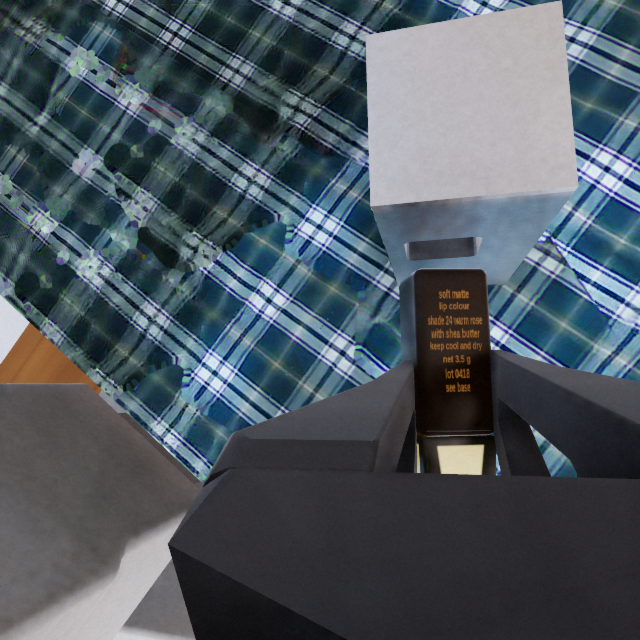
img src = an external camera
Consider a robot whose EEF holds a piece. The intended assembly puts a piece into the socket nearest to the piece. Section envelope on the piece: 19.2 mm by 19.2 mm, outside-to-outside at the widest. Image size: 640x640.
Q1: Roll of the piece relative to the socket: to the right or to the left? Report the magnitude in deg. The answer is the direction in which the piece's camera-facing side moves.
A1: 17° right

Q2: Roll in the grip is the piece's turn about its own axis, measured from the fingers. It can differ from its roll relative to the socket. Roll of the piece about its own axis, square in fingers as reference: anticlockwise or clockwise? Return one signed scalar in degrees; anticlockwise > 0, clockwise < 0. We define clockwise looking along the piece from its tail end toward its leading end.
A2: -16

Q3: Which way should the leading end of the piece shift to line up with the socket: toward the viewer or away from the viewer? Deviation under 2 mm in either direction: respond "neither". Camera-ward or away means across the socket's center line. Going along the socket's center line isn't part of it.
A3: away
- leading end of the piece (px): (440, 274)
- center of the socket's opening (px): (442, 249)
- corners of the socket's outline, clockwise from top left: (403, 242), (483, 236), (476, 256), (407, 261)
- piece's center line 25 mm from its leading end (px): (444, 367)
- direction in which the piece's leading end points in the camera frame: [-0.02, -0.99, 0.11]
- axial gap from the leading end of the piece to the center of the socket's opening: 7.9 mm
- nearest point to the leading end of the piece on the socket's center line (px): (443, 277)
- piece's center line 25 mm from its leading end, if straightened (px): (444, 367)
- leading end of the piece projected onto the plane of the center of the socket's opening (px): (438, 246)
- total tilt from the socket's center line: 1°
